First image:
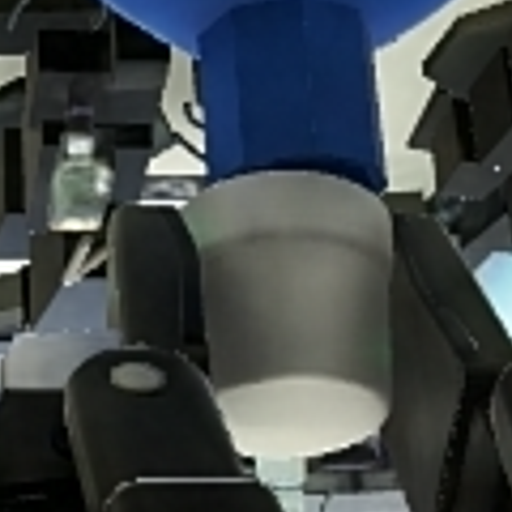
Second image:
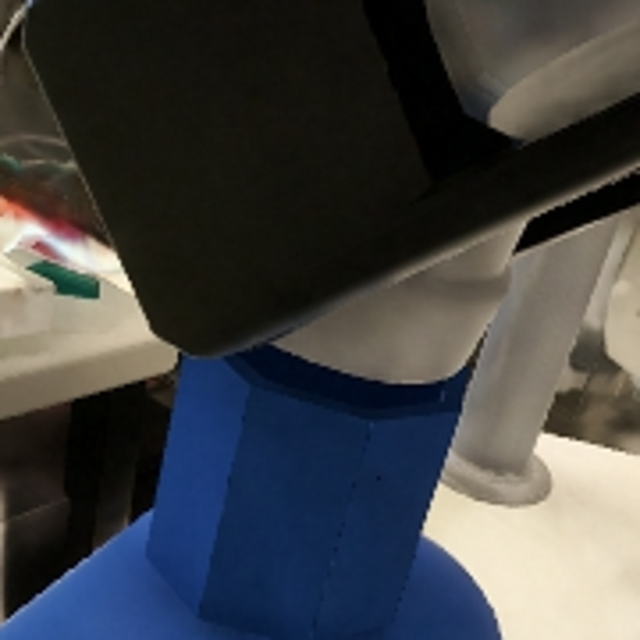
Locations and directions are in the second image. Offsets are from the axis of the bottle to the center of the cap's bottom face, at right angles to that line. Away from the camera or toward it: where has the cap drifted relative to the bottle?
Away from it
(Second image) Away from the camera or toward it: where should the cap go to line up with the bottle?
Toward it
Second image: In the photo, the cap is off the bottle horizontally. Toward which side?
The left side
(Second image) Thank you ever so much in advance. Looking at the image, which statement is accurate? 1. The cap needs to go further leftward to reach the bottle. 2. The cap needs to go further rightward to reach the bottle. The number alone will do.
2
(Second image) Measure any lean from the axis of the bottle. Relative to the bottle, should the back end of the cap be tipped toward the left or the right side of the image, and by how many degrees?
Toward the left side, 12 degrees
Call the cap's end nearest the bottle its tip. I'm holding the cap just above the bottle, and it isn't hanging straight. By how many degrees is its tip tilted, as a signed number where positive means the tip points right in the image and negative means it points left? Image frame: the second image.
-12°
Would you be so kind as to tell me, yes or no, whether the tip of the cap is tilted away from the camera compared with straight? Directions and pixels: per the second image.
Yes
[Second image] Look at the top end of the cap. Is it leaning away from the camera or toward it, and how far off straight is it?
Toward the camera, 3 degrees
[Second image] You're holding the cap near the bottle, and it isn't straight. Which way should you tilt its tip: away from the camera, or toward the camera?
toward
